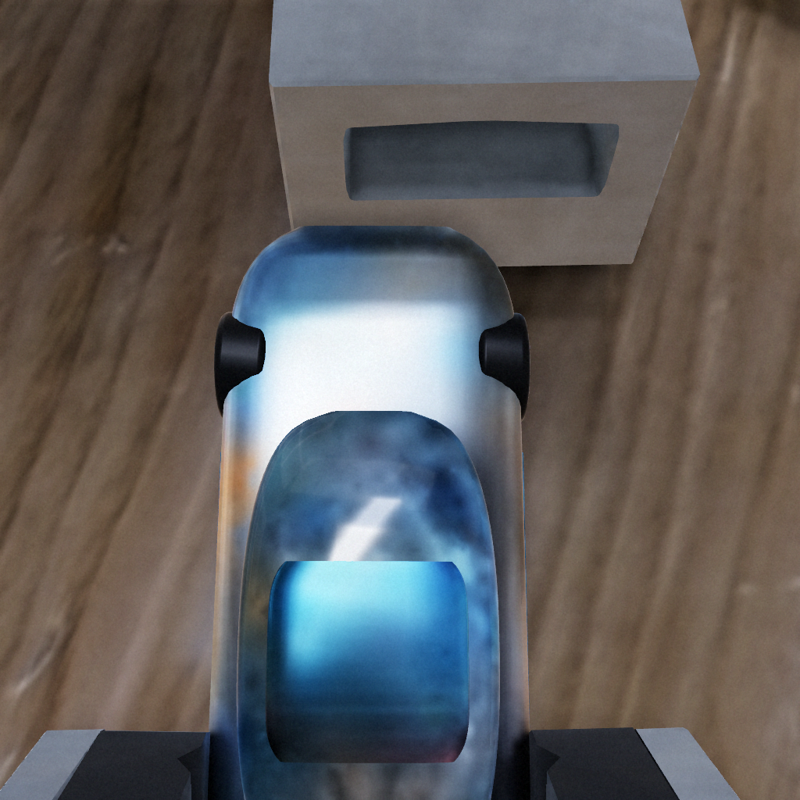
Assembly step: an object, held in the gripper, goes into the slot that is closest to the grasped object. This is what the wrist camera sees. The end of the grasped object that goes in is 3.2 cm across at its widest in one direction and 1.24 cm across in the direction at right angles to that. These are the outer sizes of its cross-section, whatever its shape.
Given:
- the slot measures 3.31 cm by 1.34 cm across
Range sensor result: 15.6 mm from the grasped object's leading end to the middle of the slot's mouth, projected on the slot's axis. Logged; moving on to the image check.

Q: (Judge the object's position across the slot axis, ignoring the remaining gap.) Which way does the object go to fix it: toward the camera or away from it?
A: Away from the camera, 8 mm.
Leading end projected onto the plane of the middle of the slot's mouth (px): [372, 123]

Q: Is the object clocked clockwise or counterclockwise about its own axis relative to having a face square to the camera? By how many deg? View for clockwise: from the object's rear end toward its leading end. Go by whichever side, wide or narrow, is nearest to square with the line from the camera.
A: 2° counterclockwise

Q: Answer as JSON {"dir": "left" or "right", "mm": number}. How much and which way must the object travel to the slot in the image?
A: {"dir": "right", "mm": 12}

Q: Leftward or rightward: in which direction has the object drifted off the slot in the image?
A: Leftward
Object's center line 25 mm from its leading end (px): [372, 456]
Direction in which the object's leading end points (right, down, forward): [0.00, -0.98, 0.21]
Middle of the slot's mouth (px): [478, 161]

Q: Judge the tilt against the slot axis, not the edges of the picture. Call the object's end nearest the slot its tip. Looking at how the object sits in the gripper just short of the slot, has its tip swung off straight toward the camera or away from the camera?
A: Its tip has swung 17° toward the camera.

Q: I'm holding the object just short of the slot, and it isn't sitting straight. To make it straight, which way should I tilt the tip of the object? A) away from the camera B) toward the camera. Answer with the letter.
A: A

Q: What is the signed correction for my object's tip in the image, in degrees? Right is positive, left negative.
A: -3°

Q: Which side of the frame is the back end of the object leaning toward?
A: Left
